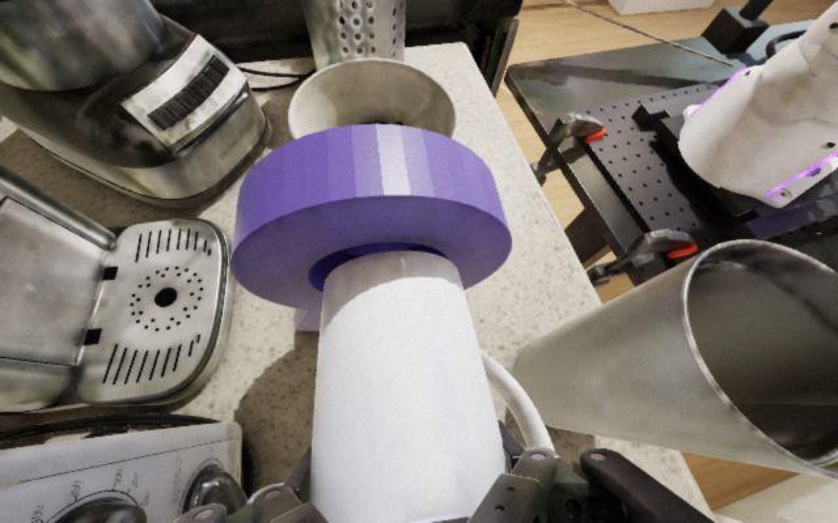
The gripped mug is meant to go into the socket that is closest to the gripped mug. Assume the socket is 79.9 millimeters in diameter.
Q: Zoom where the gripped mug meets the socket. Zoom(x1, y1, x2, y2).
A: zoom(180, 83, 620, 523)
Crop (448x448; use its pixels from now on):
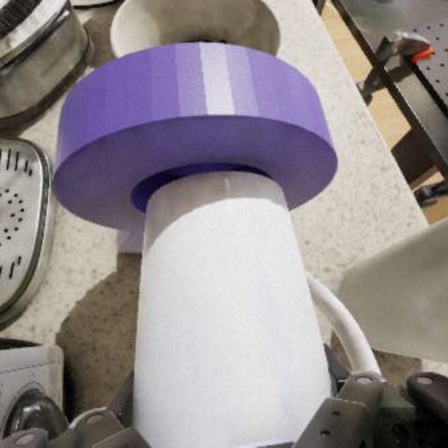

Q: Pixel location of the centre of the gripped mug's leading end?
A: x=216, y=198

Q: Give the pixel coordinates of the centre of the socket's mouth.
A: x=205, y=196

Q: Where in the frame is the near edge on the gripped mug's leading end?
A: x=214, y=169

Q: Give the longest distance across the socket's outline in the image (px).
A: 145

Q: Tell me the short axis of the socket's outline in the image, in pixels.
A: 56

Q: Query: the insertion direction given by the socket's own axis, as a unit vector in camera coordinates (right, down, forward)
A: [-0.14, -0.90, 0.41]

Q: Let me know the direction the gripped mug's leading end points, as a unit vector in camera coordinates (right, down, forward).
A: [-0.12, -0.91, 0.41]

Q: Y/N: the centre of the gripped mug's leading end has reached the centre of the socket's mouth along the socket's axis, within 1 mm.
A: No

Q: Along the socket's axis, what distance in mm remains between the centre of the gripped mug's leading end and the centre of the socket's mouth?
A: 5 mm

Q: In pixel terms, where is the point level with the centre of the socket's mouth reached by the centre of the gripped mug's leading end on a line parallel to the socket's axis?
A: x=215, y=190

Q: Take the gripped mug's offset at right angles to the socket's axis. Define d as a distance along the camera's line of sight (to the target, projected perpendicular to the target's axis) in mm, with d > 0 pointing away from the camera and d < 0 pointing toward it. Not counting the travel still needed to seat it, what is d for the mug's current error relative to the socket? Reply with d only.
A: -7

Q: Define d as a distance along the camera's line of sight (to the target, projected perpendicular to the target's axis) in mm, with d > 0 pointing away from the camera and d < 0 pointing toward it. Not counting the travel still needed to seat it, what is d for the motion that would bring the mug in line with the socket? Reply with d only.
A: 7

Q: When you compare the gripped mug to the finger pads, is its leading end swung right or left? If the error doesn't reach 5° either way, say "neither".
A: neither
